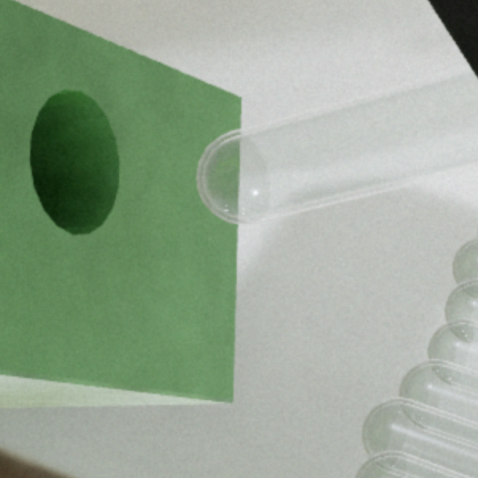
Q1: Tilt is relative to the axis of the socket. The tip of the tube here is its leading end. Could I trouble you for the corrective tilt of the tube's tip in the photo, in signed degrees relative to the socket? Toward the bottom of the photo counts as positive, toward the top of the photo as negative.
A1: -7.8°

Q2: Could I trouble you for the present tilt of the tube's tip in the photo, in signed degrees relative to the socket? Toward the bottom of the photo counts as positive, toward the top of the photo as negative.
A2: +7.8°

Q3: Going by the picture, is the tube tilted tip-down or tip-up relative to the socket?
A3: tip-down

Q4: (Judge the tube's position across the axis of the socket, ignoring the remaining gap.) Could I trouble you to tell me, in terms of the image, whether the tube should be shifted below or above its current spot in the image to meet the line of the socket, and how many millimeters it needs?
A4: Above, 4.6 mm

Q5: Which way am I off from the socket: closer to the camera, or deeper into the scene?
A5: Deeper into the scene.
